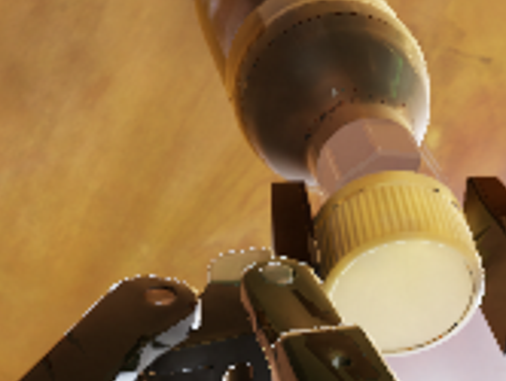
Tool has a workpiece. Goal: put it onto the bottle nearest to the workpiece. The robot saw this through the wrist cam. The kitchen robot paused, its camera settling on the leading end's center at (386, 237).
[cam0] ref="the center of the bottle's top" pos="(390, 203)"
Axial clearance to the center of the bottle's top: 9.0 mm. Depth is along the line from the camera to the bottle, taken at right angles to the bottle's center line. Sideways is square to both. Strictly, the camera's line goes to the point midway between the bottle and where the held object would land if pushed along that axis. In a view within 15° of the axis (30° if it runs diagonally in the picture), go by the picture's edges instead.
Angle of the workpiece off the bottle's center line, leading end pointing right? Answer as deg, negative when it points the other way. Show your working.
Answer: Leading end at (386, 237)
20 mm back along its center line: (403, 302)
If it were straight, that would be at (414, 296)
The difference has a component of 12.5 px left
At about 5.33 px/mm, that's 12.5 / 5.33 = 2.3 mm
Its tail end leans asin(2.3 / 20) = 7° that way, so its leading end points right
Final answer: 7

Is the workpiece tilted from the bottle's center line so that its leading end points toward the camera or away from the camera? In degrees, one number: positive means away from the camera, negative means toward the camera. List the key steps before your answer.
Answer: If it were straight, the workpiece would be seen about 38° from end-on
It's seen about 39° from end-on
Its tail end leans 39 - 38 = 1° away from the camera, so its leading end points toward the camera
Final answer: -1

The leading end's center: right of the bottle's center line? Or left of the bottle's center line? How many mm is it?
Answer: Left, 3.8 mm

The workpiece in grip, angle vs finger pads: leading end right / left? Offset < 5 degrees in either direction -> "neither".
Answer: neither
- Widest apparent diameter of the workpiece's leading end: 159 px
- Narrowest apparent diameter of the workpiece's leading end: 124 px
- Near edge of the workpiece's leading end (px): (356, 178)
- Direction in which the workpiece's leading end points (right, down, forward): [-0.02, -0.51, 0.86]
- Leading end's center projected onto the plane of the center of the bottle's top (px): (376, 214)
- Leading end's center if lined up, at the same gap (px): (402, 226)
